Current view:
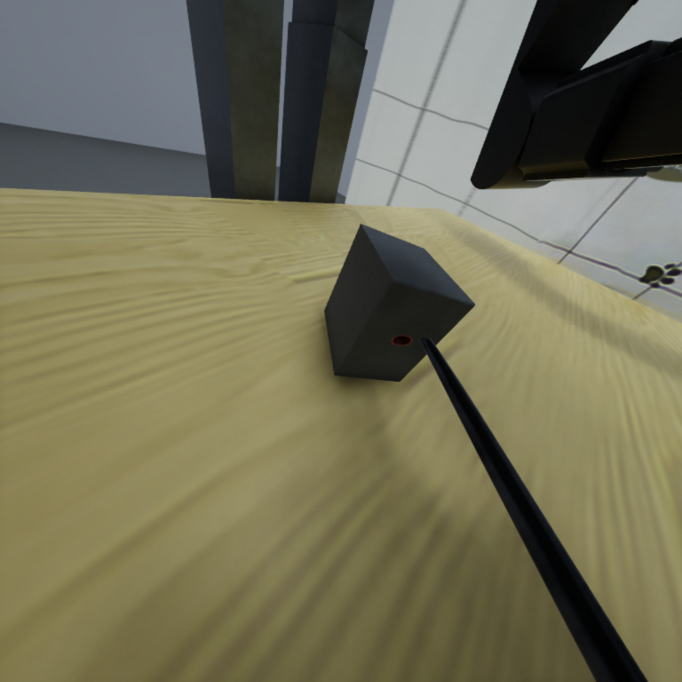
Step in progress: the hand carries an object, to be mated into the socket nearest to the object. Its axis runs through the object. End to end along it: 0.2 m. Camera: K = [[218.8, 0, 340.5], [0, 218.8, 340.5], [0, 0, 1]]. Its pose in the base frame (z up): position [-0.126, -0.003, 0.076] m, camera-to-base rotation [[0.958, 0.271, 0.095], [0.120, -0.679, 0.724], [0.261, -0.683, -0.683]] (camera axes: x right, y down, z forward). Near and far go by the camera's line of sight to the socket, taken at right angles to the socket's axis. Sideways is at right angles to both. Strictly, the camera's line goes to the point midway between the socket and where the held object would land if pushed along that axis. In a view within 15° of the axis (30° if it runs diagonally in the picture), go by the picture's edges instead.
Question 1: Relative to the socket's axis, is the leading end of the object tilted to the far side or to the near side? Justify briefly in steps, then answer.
If it were straight, the object would be seen about 55° from end-on
It's seen about 51° from end-on
Its rear end leans 55 - 51 = 4° to the near side, so its leading end points to the far side
Final answer: far side
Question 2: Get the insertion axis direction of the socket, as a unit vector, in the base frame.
[-0.28, 0.96, 0.00]
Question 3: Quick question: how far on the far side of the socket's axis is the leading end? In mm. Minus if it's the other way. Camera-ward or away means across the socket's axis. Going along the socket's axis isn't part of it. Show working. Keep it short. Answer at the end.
Leading end at (424, 338), socket at (401, 340)
Gap along the axis ≈ 5.7 mm
Pushed straight in, it lands at (418, 326)
Its miss has a component of 5.9 px to the near side
Scale that way ≈ 1.74 px/mm
Offset = 5.9 / 1.74 = 3.4 mm
Final answer: -3.4
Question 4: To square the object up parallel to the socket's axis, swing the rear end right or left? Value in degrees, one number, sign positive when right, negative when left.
0
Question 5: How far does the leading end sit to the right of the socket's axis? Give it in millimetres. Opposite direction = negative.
7.1
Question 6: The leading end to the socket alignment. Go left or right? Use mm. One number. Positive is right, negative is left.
-7.1
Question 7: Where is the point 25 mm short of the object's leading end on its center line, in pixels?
(464, 407)
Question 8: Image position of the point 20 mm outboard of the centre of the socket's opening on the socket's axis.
(424, 388)
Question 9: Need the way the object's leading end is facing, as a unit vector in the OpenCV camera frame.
[-0.12, -0.70, 0.71]
